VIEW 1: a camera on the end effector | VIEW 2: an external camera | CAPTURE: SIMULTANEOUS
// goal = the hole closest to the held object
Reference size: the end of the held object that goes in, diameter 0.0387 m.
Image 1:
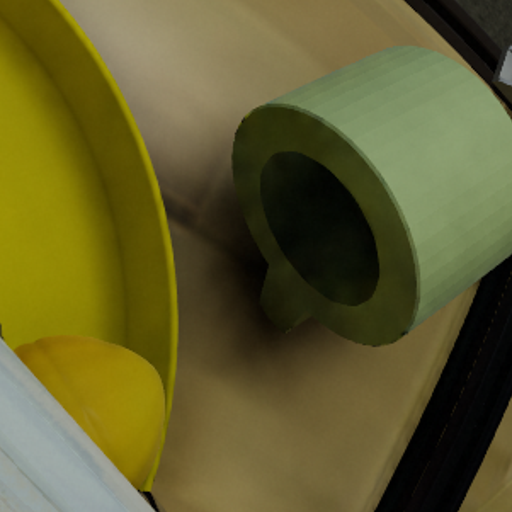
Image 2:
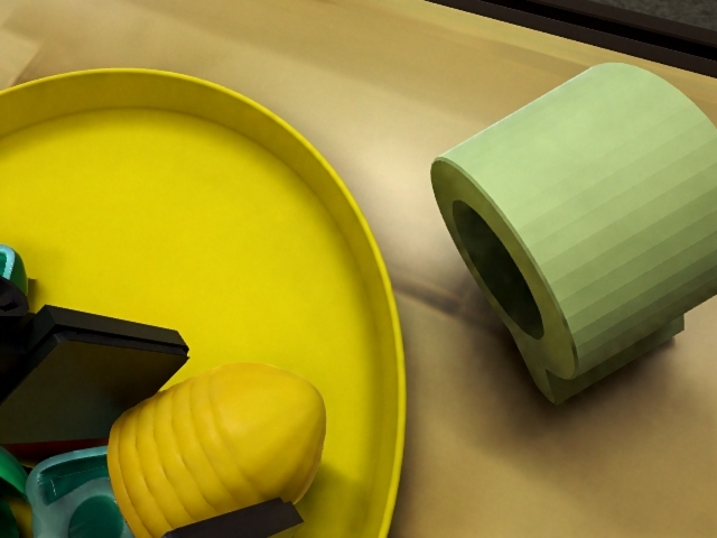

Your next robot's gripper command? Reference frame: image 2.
Tilt the held object's back end 4 degrees toward the viewer, pivoting on its leading end. Shift the held object 4.4 mm toward the top of the picture and 7.2 mm away from the viewer. Then push it straight in.
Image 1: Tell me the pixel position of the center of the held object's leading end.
x=156, y=373
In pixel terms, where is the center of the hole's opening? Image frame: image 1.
x=316, y=230
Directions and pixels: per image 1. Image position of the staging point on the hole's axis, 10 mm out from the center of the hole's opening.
x=284, y=249
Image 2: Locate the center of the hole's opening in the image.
x=494, y=269
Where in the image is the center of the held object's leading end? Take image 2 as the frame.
x=318, y=394
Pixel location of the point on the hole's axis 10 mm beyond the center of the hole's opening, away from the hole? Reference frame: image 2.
x=459, y=290
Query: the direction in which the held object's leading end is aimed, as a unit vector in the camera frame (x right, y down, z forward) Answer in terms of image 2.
[0.84, -0.53, -0.06]
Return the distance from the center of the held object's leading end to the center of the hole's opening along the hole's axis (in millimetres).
51.4 mm
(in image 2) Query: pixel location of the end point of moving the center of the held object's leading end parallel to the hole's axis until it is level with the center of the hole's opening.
x=510, y=282
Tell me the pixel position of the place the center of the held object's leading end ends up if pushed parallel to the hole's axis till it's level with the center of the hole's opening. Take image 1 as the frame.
x=341, y=254
